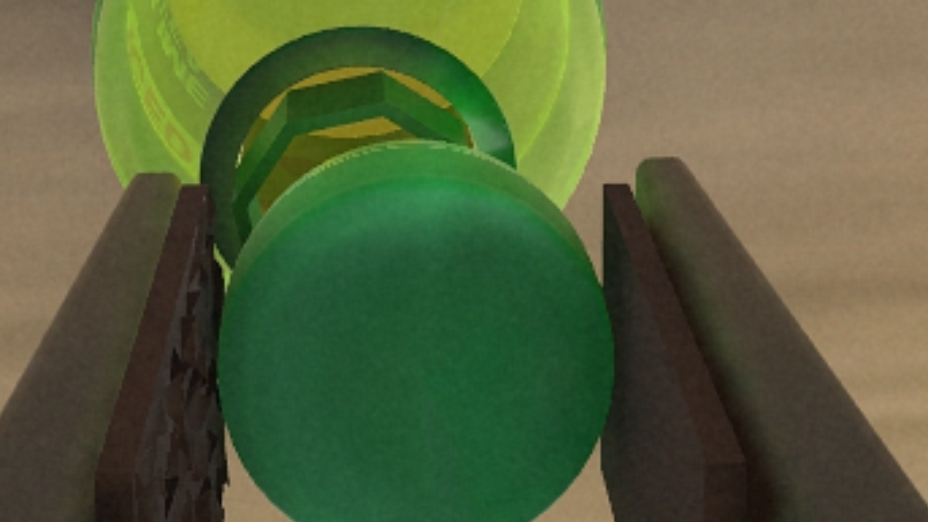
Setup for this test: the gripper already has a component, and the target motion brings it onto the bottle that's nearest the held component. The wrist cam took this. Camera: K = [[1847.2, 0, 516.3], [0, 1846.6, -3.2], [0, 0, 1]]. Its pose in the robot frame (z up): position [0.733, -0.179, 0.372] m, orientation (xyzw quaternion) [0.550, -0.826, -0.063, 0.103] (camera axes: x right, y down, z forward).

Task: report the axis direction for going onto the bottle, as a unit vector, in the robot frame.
[0.00, 0.00, -1.00]
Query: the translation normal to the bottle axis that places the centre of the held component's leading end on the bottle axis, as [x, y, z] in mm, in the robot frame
[-0.3, 4.0, 0.0]
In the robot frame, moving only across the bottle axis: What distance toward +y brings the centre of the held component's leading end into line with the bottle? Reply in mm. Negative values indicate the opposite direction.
4.0
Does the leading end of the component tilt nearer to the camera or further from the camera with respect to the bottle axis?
Further
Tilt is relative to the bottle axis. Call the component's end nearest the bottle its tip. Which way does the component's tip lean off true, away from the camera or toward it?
Away
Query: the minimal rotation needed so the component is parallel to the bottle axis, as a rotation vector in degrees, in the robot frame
[-1, -4, 0]
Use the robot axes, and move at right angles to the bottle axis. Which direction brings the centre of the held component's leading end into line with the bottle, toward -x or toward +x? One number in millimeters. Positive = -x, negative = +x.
0.3
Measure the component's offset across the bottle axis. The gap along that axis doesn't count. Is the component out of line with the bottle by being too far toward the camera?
Yes
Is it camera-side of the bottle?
Yes.
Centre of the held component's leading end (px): (412, 314)
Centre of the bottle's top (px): (361, 225)
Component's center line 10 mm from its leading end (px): (416, 356)
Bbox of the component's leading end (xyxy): [230, 138, 590, 485]
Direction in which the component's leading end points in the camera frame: [-0.09, -0.15, 0.99]
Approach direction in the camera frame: [-0.10, -0.22, 0.97]
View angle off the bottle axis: 20°
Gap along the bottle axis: 26.7 mm
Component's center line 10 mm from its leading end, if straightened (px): (418, 365)
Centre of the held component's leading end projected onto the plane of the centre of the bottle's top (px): (399, 206)
